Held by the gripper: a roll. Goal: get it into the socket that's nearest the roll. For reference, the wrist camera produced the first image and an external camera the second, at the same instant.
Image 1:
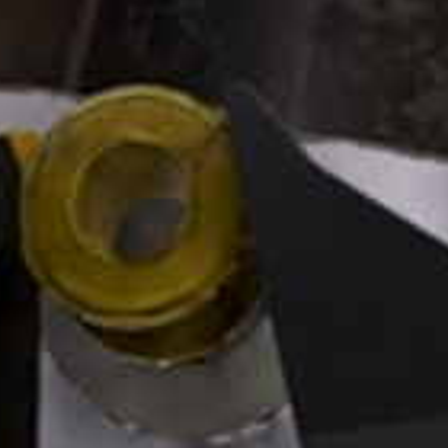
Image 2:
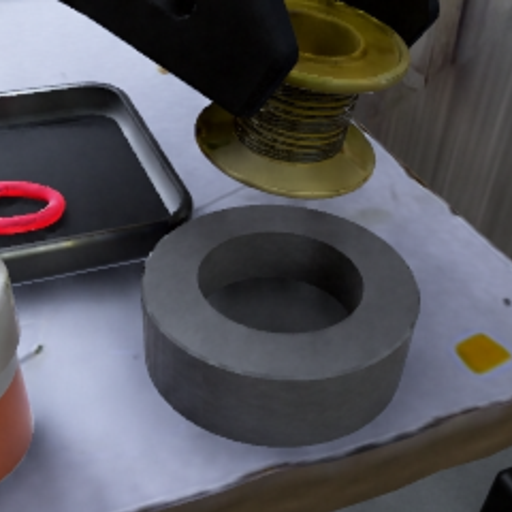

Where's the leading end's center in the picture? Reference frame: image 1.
[161, 246]

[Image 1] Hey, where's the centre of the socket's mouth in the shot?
[183, 259]

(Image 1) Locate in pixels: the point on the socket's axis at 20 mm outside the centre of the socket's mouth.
[168, 236]

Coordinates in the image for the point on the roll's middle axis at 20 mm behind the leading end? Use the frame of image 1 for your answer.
[129, 198]

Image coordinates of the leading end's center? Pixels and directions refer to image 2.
[284, 146]

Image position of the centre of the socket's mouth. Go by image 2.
[280, 278]

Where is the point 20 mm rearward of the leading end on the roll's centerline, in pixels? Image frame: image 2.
[312, 33]

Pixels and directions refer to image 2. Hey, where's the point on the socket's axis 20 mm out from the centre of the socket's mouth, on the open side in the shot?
[289, 189]

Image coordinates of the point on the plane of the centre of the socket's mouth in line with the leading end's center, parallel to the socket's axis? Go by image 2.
[272, 270]

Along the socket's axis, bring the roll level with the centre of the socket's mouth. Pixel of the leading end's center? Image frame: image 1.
[182, 277]

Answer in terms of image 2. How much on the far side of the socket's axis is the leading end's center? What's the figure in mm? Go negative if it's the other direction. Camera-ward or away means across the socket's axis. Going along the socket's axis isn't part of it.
2.3

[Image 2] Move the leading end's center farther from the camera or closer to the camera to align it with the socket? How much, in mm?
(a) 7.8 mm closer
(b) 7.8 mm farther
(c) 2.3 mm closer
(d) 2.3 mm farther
c

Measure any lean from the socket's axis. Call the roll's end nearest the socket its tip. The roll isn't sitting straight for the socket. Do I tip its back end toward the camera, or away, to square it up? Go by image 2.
Away

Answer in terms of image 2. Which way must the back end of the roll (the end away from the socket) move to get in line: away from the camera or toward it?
Away from the camera

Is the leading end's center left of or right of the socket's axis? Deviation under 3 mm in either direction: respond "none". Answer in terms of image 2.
none

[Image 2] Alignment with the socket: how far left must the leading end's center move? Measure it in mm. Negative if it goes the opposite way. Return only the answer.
-1.7

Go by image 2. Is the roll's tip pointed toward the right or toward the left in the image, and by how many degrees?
Toward the left, 8°

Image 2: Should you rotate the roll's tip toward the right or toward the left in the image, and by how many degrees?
Toward the right, 8°
